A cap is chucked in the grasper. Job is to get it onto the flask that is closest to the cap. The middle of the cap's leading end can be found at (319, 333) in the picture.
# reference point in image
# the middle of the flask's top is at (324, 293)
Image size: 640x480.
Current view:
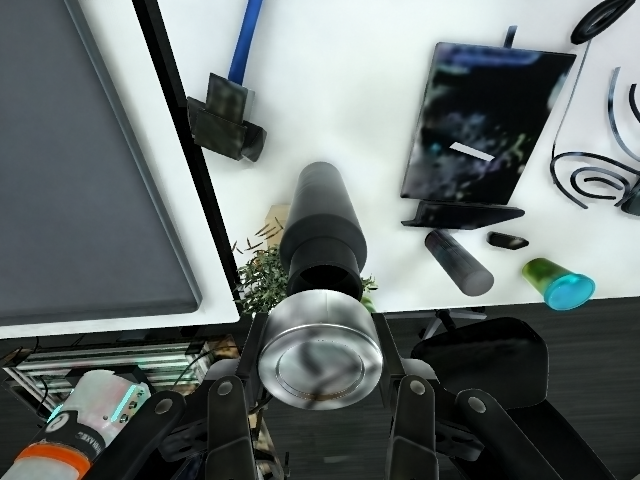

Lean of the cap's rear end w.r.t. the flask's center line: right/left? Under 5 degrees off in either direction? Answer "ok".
ok

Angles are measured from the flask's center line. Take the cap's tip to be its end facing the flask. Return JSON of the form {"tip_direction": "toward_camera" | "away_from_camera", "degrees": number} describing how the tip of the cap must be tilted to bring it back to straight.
{"tip_direction": "toward_camera", "degrees": 3}

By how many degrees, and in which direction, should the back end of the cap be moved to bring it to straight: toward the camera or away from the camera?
3°, away from the camera

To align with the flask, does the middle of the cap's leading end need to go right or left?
Right

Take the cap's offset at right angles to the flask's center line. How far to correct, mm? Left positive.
-3.3 mm

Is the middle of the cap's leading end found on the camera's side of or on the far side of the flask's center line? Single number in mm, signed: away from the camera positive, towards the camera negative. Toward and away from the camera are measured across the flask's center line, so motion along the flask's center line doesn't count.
+0.1

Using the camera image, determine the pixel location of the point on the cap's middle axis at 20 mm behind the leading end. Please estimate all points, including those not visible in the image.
(320, 367)

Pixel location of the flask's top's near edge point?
(324, 260)

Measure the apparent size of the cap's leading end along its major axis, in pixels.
109 px

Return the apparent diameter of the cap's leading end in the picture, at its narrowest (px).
81 px

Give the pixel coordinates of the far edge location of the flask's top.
(325, 321)

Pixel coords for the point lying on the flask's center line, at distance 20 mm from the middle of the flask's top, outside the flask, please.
(325, 316)

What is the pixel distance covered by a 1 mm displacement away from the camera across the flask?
1.2

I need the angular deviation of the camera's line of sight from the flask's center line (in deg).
41 degrees

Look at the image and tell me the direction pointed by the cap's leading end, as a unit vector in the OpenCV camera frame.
[-0.01, -0.42, 0.91]

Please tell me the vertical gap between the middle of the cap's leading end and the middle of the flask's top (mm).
31.2 mm

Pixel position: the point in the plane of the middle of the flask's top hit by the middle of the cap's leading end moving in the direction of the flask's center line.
(319, 293)

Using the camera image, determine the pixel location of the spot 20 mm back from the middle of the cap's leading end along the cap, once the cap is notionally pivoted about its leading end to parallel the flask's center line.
(320, 369)
